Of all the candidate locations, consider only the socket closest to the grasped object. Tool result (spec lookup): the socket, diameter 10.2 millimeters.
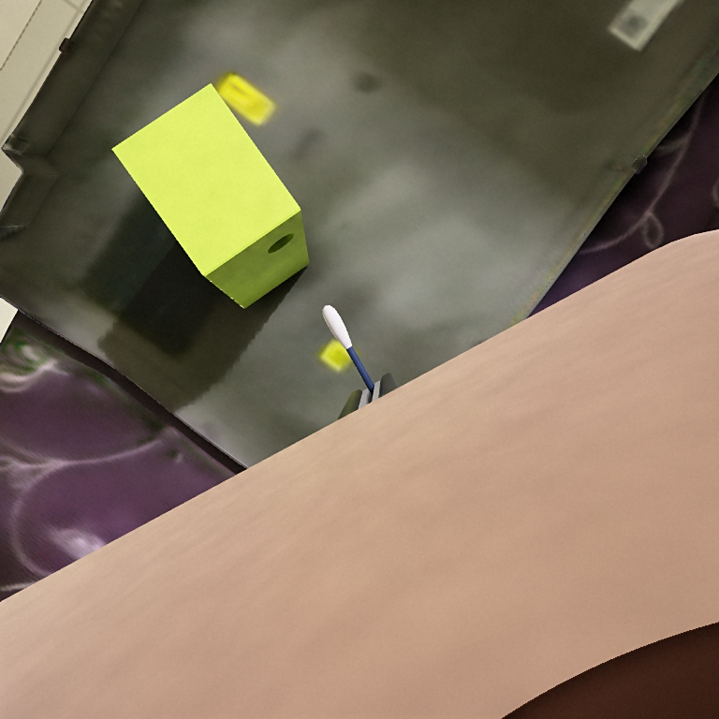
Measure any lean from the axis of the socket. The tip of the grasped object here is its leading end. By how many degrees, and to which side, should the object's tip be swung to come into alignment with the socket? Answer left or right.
6 degrees, left
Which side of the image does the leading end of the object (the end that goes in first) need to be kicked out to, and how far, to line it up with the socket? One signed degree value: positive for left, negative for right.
6°
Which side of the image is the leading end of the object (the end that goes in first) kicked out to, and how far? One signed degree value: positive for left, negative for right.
-6°
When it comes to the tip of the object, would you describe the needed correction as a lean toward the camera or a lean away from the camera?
Away
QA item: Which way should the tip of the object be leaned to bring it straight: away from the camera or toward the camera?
The tip should be leaned 6° away from the camera.
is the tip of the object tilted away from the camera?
no
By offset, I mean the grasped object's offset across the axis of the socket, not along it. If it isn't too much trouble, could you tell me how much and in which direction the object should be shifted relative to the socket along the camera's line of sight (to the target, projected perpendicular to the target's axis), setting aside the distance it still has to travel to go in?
2.5 mm toward the camera
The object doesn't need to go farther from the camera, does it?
No, it doesn't.
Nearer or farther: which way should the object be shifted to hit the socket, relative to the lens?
Nearer
